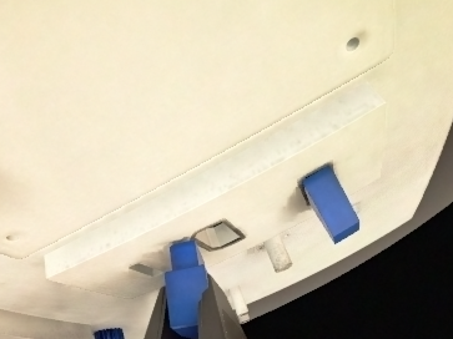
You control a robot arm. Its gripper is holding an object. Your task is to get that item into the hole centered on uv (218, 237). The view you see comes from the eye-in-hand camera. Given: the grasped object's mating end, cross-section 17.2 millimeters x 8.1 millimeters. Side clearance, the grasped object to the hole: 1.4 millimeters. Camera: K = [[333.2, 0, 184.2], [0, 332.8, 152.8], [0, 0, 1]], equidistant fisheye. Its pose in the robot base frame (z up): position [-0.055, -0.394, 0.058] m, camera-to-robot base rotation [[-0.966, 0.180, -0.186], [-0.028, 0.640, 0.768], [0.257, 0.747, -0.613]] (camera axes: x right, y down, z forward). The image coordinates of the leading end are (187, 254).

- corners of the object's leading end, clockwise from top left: (168, 245), (194, 239), (204, 261), (181, 266)
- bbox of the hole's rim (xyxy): [194, 222, 241, 248]
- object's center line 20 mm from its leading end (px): (196, 313)
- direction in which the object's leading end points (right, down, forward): [-0.13, -0.72, 0.69]
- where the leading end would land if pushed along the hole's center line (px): (184, 245)
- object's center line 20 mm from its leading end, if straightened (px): (205, 313)
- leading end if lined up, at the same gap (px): (220, 245)

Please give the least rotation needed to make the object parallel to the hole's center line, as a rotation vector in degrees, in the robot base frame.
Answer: [-4, -8, 0]

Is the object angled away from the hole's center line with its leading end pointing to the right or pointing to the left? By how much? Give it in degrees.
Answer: right, 7 degrees

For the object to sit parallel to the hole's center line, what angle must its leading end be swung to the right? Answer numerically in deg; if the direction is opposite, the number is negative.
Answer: -7

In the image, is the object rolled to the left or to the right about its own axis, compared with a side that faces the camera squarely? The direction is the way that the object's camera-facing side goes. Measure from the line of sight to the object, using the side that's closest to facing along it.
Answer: left

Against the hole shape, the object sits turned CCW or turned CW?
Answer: CW

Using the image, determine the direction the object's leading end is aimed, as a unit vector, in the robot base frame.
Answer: [-0.13, 0.07, -0.99]

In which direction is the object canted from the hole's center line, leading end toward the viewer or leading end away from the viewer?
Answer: away

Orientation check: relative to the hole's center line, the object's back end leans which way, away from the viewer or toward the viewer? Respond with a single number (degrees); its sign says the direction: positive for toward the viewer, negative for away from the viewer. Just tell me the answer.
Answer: +6

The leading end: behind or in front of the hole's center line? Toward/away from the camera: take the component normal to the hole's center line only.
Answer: in front

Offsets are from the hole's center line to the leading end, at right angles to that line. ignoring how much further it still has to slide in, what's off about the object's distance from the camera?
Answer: it's too close

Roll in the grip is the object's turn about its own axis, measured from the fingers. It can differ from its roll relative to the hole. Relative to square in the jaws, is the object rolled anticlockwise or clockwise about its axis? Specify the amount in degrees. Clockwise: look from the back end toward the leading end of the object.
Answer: clockwise, 16 degrees

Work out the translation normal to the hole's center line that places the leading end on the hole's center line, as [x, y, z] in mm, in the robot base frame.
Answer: [-11.2, -0.2, 0.0]

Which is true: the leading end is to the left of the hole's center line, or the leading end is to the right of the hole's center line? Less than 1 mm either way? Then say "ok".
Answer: left

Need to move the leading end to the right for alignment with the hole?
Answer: yes
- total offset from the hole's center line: 11.2 mm
